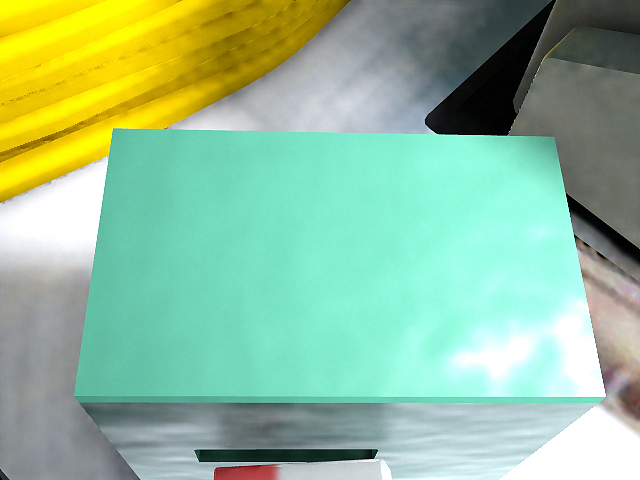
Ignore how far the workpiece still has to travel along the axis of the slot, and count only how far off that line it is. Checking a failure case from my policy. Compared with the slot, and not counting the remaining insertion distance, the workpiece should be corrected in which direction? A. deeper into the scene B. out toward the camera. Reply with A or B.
A

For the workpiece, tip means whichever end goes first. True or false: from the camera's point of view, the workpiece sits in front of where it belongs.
True

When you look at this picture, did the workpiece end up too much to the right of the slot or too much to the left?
right

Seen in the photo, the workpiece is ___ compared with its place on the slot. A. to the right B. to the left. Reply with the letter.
A

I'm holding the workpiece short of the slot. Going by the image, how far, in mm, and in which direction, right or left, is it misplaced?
2 mm, right
